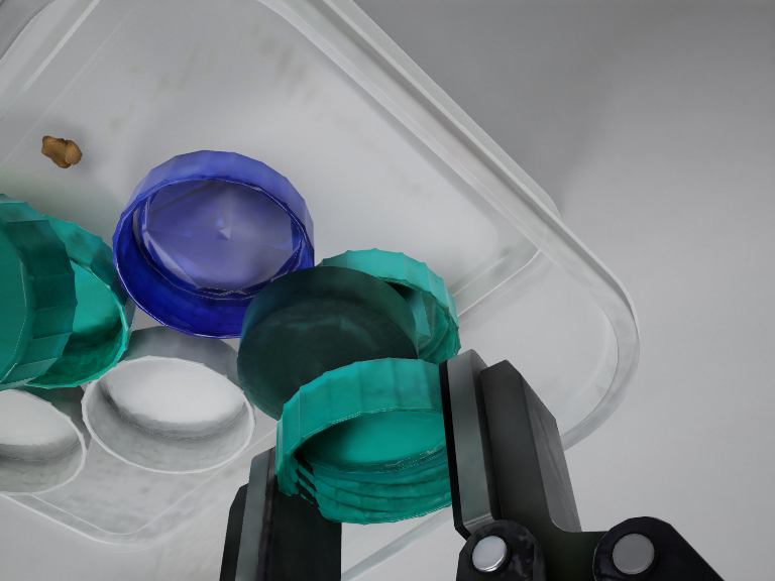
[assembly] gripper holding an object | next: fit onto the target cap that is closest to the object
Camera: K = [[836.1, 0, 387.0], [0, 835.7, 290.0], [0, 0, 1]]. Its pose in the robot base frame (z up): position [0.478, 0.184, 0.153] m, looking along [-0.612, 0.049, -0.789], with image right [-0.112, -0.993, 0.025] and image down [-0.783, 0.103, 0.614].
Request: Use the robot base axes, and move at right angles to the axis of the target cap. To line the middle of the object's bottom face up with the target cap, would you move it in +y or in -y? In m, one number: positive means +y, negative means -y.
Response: 0.0103
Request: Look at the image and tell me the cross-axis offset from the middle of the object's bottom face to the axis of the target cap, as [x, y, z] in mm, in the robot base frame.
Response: [1.2, 10.3, 0.0]
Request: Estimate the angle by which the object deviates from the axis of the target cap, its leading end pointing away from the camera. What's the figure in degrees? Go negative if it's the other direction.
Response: -9
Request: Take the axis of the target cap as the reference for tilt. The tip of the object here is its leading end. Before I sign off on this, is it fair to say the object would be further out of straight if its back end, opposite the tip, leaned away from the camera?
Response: Yes
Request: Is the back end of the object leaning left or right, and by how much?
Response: Right, 6°
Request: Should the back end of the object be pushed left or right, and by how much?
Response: Left, 6°
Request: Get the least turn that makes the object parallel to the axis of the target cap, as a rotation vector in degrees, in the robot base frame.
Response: [-4, 10, 0]
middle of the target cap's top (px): (328, 371)
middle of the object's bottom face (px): (379, 417)
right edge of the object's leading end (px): (481, 410)
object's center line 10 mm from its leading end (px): (385, 462)
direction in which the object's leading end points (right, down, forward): [-0.12, -0.73, 0.67]
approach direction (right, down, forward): [-0.03, -0.61, 0.79]
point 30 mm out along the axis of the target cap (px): (323, 487)
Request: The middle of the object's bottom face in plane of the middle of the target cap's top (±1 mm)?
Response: no
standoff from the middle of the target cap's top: 0.0133 m
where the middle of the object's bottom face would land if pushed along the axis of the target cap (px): (378, 370)
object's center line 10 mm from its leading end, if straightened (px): (380, 457)
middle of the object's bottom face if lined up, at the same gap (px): (326, 418)
